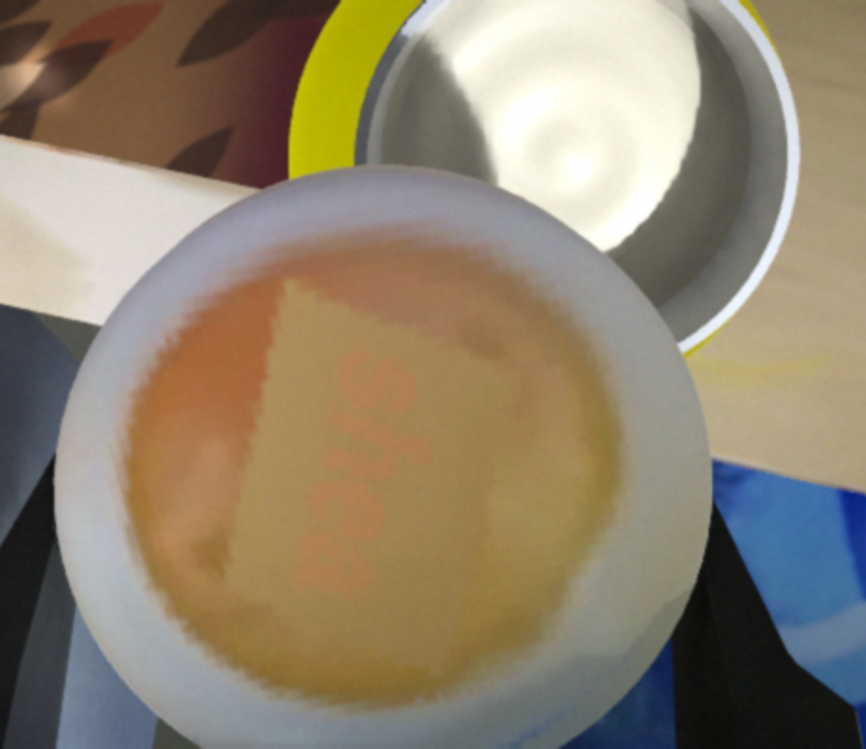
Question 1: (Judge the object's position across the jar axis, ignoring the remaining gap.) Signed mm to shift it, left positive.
-23.5 mm
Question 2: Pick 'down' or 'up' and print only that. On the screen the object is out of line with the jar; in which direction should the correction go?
up
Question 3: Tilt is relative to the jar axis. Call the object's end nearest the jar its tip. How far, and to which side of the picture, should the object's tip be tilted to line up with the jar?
6° to the right
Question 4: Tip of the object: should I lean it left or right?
Right.
